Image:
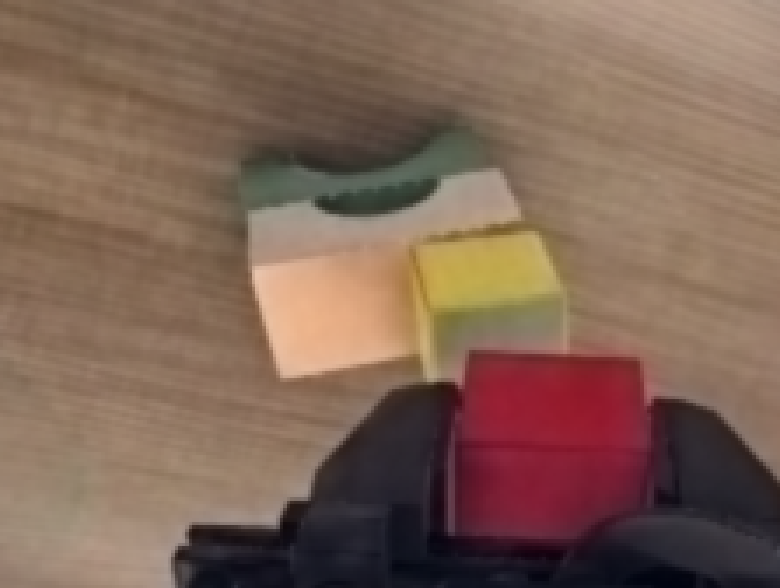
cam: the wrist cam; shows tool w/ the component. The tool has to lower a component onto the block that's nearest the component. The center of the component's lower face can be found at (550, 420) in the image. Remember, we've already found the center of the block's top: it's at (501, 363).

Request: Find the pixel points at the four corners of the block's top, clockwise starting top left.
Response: (425, 310), (569, 292), (570, 411), (438, 431)
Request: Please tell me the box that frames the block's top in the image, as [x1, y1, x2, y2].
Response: [425, 292, 570, 431]
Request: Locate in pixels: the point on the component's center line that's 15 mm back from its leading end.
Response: (549, 467)
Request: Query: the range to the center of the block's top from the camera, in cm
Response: 23.6 cm
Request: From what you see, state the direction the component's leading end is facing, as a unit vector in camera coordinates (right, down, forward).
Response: [0.01, -0.57, 0.82]
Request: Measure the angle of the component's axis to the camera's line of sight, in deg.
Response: 32
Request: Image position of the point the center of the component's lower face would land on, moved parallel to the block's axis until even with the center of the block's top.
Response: (513, 323)
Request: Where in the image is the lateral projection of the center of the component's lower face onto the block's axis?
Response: (535, 463)
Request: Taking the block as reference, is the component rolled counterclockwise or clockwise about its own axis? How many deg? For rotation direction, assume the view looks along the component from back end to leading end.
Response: 5° clockwise
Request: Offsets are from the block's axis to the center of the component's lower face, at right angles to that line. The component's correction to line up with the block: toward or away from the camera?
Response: Away
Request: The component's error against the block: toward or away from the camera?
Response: Toward
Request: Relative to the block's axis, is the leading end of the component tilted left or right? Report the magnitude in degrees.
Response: 12° right
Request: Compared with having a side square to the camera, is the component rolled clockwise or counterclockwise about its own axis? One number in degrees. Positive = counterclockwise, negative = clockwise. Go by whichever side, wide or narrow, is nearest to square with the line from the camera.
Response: -2
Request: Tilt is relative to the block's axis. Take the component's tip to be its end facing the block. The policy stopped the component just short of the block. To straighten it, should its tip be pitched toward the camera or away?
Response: Its tip should be pitched toward the camera.
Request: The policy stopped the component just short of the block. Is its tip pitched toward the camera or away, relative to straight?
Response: Its tip is pitched away from the camera.
